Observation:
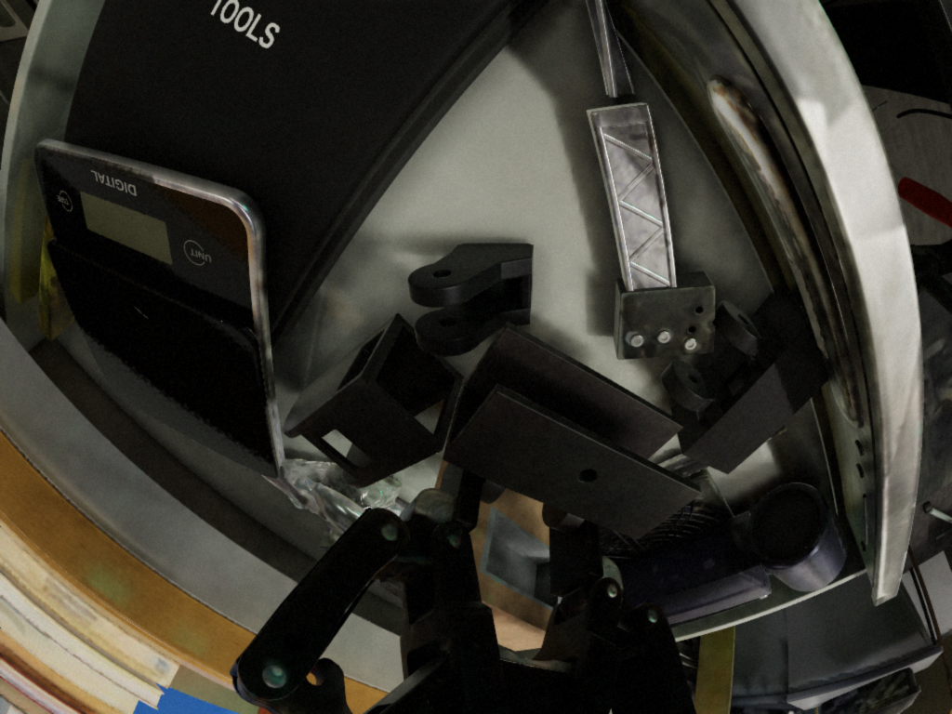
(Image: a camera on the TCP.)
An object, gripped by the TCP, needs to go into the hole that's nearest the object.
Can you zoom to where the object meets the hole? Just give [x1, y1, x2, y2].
[300, 340, 670, 710]
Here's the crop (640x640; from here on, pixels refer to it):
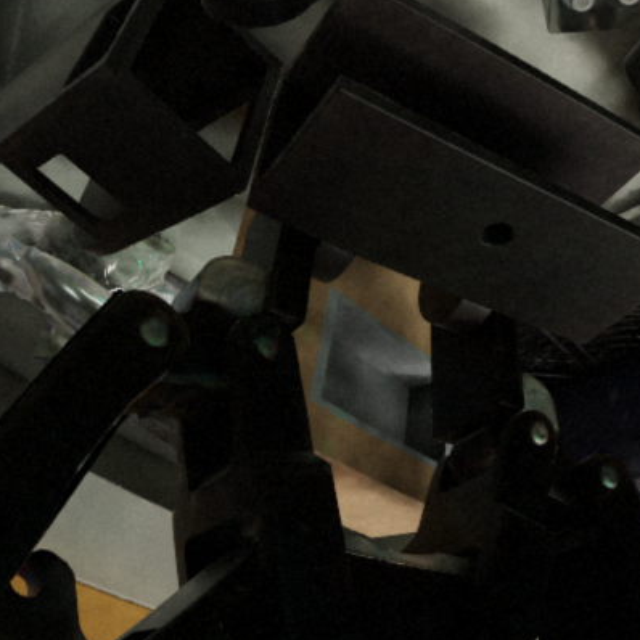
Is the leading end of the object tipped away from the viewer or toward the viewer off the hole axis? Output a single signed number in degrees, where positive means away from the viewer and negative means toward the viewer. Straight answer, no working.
14
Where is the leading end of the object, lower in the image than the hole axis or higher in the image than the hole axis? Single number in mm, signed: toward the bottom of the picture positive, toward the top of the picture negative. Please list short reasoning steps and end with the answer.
Leading end at (368, 280), hole at (393, 386)
Gap along the axis ≈ 9.0 mm
Pushed straight in, it lands at (337, 293)
Its miss has a component of 106.9 px toward the top of the picture
Scale that way ≈ 4.3 px/mm
Offset = 106.9 / 4.3 = 24.9 mm
So: -24.9
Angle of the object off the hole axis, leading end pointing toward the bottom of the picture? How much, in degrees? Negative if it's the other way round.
12
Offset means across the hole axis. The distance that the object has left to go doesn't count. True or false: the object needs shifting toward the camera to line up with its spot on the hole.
False
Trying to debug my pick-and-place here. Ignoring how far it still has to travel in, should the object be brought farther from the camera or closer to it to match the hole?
Farther
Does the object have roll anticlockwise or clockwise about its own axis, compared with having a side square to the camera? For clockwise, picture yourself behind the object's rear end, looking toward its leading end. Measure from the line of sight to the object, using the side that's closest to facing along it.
anticlockwise
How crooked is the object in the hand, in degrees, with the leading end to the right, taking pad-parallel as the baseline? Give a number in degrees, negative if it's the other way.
1
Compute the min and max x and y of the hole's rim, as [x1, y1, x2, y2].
[321, 297, 450, 467]
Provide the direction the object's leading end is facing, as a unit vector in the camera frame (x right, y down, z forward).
[-0.47, 0.67, 0.57]
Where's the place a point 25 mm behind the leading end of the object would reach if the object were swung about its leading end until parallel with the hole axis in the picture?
(463, 240)
